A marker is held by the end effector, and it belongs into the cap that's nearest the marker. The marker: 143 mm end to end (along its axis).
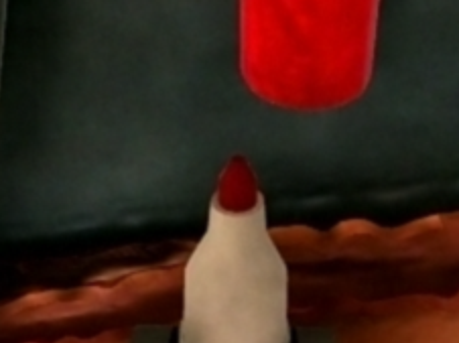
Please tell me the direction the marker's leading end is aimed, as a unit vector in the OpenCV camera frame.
[0.03, -0.90, -0.44]
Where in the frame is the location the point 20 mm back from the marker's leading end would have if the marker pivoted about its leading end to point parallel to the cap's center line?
(237, 278)
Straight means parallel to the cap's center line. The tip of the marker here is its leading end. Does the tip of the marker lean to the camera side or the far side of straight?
It leans to the far side, by 6.8°.
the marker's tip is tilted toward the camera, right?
no
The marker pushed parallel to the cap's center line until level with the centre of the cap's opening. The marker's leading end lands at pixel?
(239, 84)
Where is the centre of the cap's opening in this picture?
(306, 70)
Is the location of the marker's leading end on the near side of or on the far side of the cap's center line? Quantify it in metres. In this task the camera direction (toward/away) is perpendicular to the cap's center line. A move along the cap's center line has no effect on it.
Near side, 0.0029 m
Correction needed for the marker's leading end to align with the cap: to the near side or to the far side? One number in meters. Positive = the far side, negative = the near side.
0.0029
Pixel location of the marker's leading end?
(238, 158)
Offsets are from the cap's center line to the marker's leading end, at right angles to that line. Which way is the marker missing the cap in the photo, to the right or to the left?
It's missing it to the left.
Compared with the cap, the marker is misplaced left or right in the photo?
Left
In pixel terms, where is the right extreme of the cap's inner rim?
(363, 72)
